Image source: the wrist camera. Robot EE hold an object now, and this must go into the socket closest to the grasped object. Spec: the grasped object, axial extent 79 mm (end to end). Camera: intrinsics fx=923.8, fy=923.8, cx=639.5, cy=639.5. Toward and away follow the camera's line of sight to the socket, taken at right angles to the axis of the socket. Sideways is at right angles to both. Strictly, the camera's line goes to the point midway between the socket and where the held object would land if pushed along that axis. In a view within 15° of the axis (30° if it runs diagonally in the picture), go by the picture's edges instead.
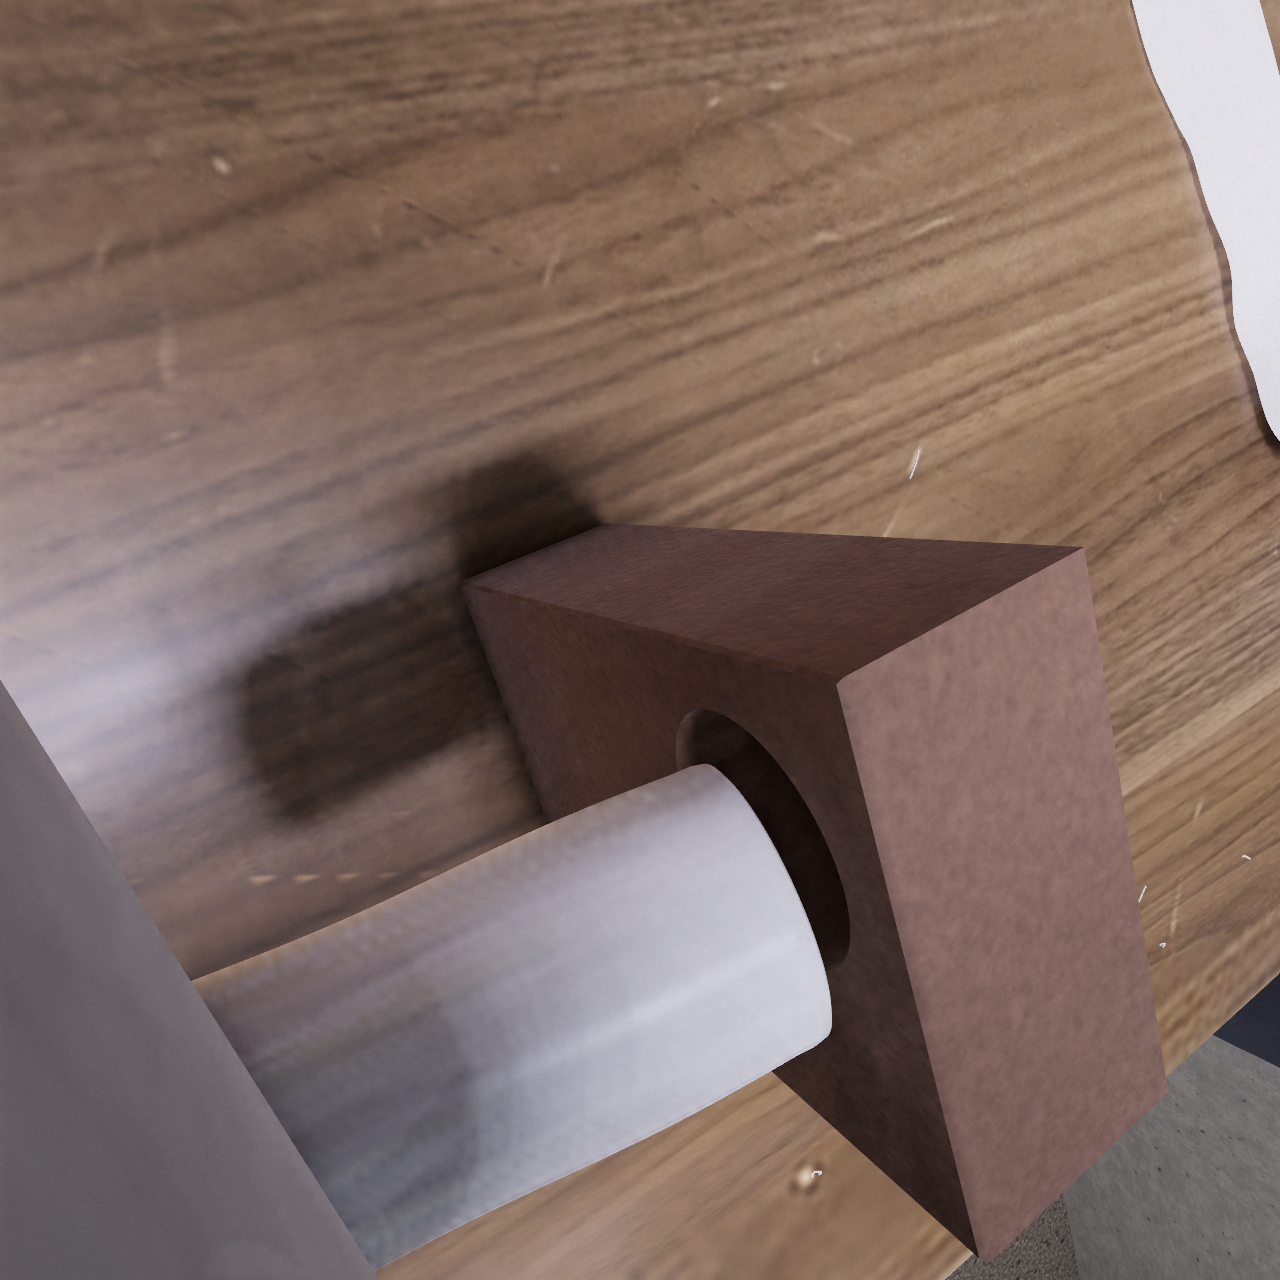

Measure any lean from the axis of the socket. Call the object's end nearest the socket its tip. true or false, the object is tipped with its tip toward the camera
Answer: true
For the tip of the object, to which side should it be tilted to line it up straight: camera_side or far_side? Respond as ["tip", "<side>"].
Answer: ["tip", "far_side"]
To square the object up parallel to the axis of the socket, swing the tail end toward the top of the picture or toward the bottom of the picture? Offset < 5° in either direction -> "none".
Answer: Down
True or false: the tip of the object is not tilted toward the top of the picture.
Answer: True
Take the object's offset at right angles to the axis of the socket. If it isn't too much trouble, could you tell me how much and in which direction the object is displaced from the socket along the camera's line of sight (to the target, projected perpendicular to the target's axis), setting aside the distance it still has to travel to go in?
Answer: 3 mm toward the camera
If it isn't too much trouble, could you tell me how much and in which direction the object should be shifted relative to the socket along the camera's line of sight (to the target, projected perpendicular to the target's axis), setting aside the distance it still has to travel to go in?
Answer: 3 mm away from the camera
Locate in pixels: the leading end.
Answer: (762, 895)
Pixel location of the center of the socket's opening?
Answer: (754, 841)
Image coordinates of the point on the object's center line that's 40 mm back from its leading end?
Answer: (395, 1069)
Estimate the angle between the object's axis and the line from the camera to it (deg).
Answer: 77°
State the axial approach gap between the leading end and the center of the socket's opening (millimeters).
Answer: 4 mm
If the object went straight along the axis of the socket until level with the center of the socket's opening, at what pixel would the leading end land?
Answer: (791, 877)
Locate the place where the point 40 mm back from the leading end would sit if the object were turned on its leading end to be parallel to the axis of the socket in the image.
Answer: (408, 1121)
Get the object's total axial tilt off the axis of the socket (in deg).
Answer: 11°
